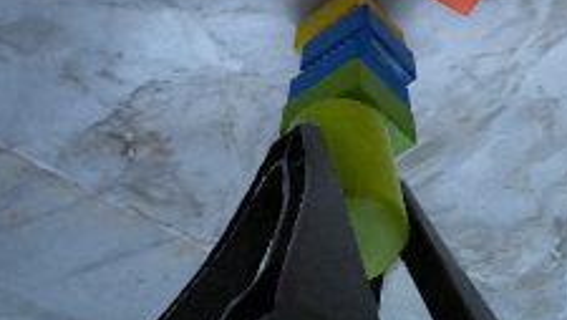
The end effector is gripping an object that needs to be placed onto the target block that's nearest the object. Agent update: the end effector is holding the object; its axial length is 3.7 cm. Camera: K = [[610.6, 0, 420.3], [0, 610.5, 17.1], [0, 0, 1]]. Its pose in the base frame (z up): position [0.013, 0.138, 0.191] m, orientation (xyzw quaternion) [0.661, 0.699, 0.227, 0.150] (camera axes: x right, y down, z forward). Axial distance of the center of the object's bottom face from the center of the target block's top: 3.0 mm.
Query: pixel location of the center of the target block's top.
[349, 141]

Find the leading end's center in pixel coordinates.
[337, 139]

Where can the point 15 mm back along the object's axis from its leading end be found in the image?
[340, 175]

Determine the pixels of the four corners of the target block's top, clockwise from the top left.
[276, 137], [356, 84], [419, 144], [342, 191]

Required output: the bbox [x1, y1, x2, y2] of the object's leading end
[284, 96, 387, 180]

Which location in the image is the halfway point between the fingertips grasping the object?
[344, 164]

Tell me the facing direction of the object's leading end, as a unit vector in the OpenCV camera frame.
[-0.18, -0.44, 0.88]

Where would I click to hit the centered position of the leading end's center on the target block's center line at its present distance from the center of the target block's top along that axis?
[349, 148]

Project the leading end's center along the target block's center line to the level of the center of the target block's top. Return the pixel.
[337, 132]

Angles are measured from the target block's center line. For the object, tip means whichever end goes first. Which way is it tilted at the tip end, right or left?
left

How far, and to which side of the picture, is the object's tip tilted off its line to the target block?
5° to the left

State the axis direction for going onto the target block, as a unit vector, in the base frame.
[0.00, 0.00, -1.00]

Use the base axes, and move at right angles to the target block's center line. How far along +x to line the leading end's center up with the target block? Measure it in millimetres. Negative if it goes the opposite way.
3.2

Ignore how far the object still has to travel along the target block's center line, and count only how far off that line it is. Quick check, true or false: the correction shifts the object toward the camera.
False

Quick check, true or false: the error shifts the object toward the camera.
True

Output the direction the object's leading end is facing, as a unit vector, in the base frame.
[0.09, -0.09, -0.99]

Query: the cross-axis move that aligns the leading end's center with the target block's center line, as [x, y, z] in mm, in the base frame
[3.2, 3.3, 0.0]

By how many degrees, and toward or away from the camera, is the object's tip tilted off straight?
5 degrees, away from the camera.
